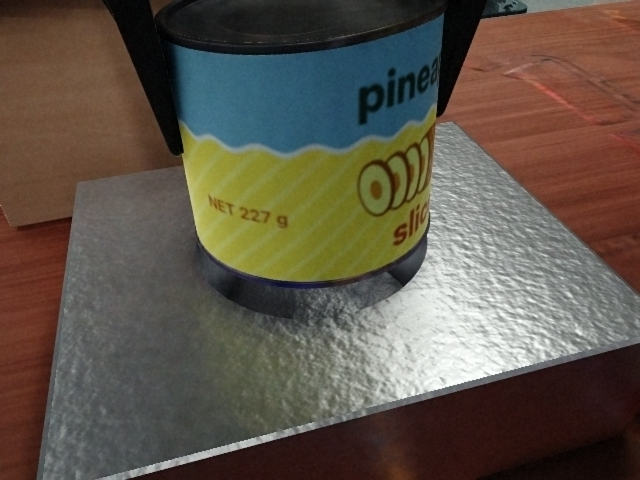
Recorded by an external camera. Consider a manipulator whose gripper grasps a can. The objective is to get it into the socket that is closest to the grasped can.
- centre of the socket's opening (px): [311, 234]
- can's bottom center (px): [312, 215]
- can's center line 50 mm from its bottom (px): [302, 27]
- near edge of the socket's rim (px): [315, 319]
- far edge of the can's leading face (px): [309, 162]
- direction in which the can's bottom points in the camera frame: [0.04, 0.82, 0.57]
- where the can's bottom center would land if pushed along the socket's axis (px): [313, 234]
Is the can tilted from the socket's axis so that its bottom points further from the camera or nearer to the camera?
nearer
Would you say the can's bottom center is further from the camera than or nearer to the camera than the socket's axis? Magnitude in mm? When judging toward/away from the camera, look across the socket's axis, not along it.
0 mm
